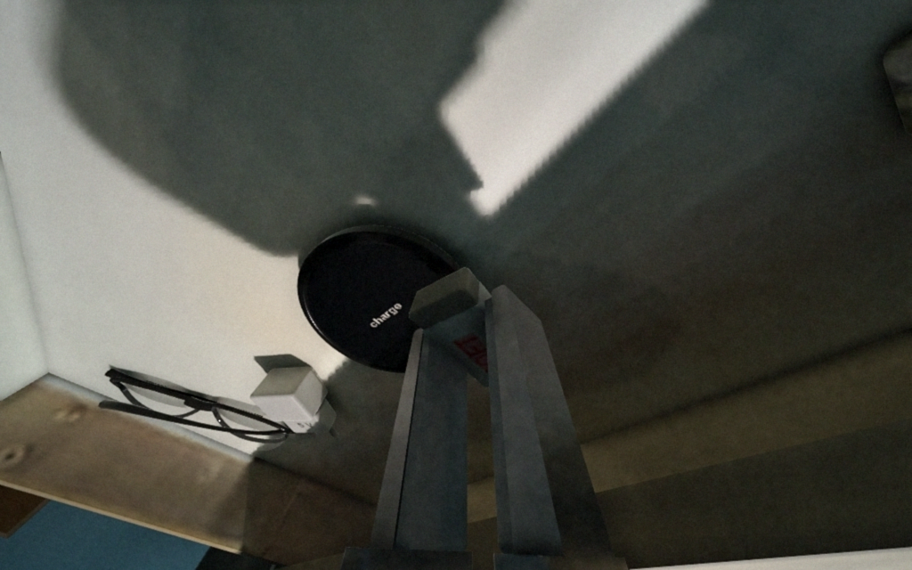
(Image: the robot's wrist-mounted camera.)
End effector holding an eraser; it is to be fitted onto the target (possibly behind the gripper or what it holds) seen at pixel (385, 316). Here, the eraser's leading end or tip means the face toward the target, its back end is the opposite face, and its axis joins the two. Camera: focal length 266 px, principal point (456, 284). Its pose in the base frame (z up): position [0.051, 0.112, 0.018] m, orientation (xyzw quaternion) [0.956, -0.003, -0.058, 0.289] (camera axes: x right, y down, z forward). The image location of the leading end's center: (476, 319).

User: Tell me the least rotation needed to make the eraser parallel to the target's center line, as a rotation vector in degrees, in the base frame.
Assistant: [-3, 0, 0]
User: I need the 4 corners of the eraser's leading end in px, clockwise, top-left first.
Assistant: (414, 292), (465, 262), (532, 344), (484, 362)
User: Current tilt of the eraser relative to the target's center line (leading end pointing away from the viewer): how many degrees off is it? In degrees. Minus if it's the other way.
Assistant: -2.6
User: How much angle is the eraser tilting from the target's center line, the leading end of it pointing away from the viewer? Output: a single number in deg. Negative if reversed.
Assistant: -2.6
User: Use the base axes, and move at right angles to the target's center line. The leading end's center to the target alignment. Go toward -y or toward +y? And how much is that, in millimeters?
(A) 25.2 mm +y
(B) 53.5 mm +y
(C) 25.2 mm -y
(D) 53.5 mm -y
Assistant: C
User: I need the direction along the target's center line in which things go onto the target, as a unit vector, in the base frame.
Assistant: [0.00, 0.00, -1.00]
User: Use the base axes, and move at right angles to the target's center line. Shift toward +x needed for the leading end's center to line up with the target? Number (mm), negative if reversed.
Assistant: -45.7
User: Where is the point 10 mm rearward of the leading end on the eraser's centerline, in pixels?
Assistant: (474, 343)
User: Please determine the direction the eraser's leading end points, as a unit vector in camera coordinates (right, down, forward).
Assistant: [0.10, -0.59, 0.80]
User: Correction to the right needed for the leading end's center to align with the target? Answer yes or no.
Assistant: no
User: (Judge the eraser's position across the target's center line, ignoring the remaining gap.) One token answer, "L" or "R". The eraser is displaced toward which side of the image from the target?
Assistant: R
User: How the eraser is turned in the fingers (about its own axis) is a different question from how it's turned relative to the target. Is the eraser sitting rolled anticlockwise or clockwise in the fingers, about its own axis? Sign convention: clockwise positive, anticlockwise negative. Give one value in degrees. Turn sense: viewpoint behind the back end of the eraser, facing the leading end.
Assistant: 2.9
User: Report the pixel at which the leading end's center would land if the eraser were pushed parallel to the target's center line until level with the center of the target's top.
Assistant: (479, 274)
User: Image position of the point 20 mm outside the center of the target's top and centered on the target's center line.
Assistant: (370, 346)
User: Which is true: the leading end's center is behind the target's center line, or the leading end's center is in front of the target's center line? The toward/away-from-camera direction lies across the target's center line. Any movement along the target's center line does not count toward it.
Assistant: in front
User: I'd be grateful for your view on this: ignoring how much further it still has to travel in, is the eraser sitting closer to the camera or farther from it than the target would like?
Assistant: closer
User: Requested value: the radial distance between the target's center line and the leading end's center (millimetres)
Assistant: 52.2
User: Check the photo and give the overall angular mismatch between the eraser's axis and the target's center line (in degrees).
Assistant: 3.0
